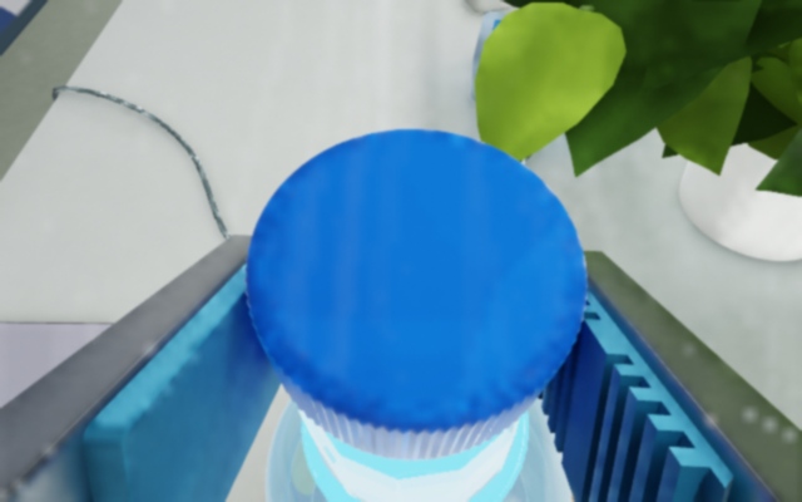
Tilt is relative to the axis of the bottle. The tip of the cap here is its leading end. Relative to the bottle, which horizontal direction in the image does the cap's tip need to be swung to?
Right
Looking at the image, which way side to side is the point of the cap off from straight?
Left
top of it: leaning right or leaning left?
right
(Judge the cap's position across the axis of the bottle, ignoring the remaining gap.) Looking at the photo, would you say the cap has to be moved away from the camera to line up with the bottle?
No
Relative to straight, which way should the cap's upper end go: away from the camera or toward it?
Its upper end should go away from the camera.
